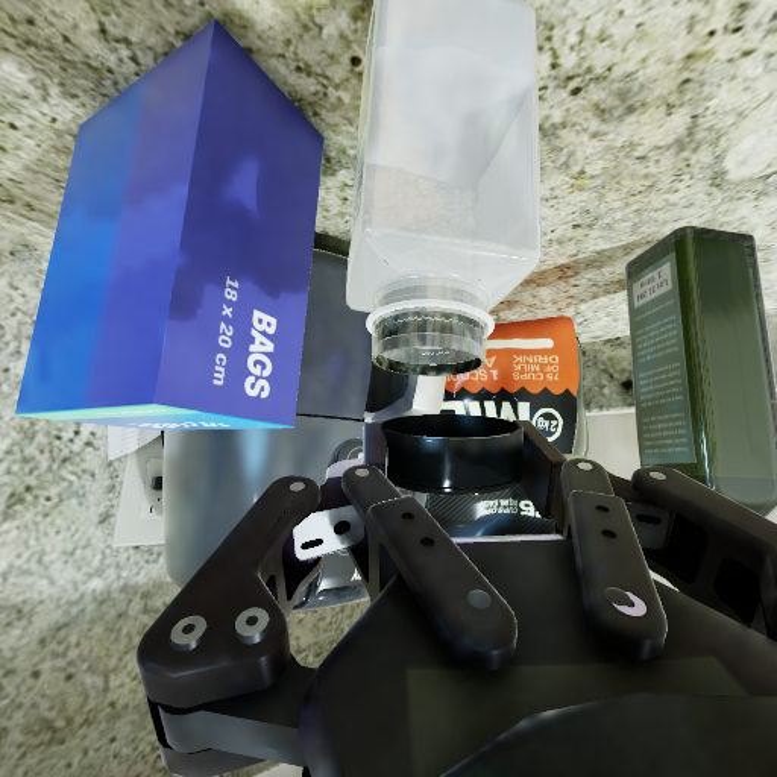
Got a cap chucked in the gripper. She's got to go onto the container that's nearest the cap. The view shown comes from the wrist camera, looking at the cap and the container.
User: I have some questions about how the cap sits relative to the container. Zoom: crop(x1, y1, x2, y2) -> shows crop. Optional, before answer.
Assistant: crop(330, 190, 610, 470)
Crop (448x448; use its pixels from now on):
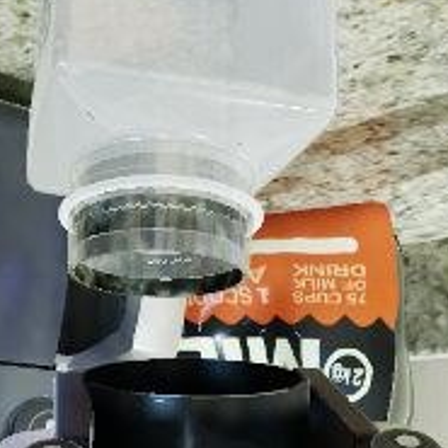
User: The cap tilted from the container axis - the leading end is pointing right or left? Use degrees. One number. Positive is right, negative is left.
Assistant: -1
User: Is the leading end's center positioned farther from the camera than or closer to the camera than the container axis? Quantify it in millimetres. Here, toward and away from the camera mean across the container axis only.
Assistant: Unclear from this view: somewhere between 17.0 mm closer and 6.0 mm closer. I'd look again from closer, or from another side.
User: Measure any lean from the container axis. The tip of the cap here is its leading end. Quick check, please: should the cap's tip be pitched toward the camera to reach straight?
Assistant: No
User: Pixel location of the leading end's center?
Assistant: [192, 374]
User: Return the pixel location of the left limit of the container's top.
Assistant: [68, 274]
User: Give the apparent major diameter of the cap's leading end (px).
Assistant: 230 px
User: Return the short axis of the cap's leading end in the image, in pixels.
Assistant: 40 px
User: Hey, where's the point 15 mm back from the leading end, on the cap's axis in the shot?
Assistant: [191, 434]
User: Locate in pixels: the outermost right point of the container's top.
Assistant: [249, 278]
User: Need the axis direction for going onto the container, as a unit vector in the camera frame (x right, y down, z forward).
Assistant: [0.05, -0.98, 0.21]
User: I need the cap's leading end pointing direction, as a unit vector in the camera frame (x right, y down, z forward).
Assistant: [-0.01, -1.00, -0.09]
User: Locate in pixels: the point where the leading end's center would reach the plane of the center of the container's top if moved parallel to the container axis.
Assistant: [194, 263]
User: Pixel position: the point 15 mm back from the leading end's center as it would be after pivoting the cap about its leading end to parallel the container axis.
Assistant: [190, 436]
